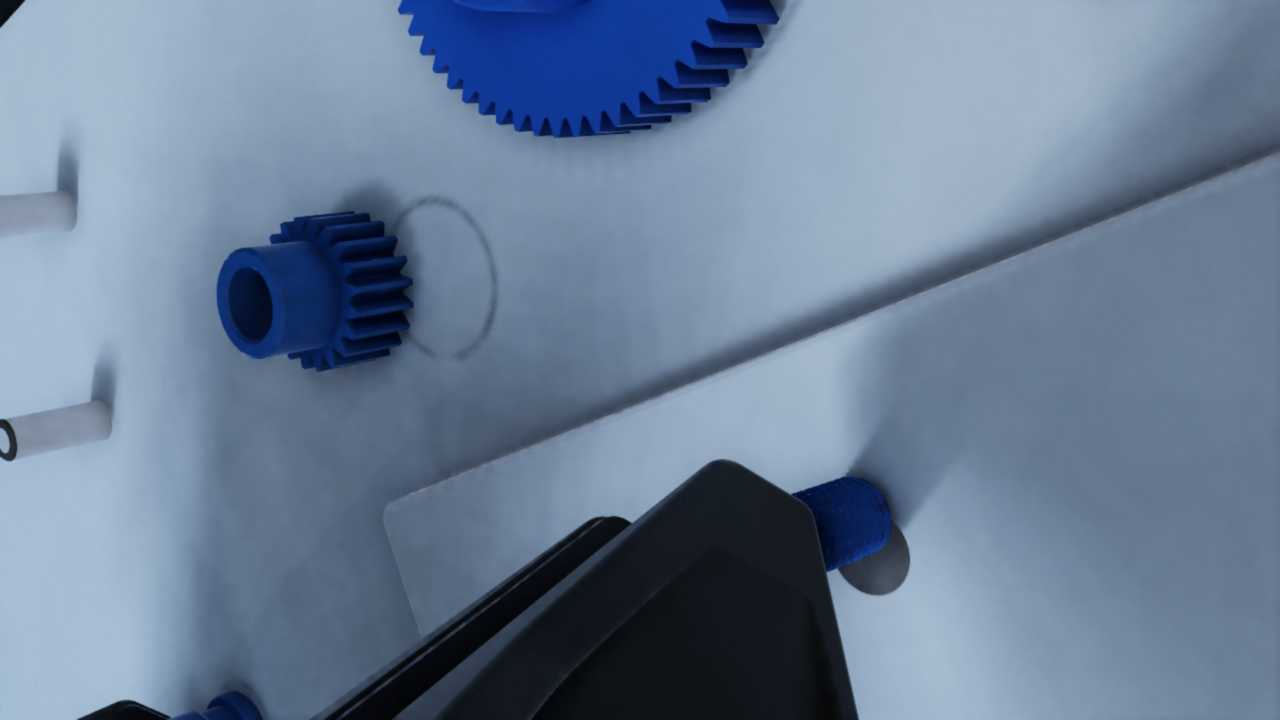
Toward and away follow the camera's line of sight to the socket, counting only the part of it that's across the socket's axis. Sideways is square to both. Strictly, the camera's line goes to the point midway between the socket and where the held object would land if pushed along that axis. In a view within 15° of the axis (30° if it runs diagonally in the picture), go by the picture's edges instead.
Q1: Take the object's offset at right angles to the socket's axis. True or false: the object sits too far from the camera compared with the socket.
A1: False
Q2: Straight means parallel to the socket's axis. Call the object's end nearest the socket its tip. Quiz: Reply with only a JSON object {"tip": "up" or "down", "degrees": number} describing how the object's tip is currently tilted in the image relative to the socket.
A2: {"tip": "down", "degrees": 3}
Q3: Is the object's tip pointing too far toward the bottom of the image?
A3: Yes
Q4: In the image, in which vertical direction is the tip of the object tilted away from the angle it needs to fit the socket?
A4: Down
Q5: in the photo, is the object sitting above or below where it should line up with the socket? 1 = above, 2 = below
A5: 1
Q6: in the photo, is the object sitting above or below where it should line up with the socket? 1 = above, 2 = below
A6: 1
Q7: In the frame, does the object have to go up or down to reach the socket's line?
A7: It has to go down in the frame.
